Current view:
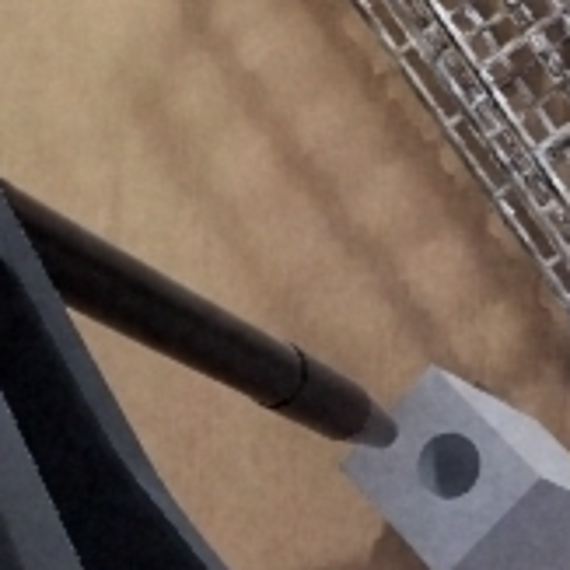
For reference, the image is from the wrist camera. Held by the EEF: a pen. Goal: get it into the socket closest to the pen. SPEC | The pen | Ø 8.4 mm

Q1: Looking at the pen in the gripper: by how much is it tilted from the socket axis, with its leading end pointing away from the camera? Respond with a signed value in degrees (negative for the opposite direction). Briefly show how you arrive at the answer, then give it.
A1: If it were straight, the pen would be seen about 26° from end-on
It's seen about 22° from end-on
Its back end leans 26 - 22 = 4° toward the camera, so its leading end points away from the camera
Answer: 4
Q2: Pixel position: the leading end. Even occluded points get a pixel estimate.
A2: (392, 437)
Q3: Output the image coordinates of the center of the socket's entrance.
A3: (448, 465)
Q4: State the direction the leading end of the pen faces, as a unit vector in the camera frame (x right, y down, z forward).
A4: [0.48, 0.29, 0.83]
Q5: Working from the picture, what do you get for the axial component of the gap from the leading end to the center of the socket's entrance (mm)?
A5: 20.6
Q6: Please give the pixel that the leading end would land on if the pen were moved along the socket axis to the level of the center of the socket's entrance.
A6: (451, 464)
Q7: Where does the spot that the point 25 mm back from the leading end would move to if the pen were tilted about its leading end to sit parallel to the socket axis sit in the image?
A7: (309, 399)
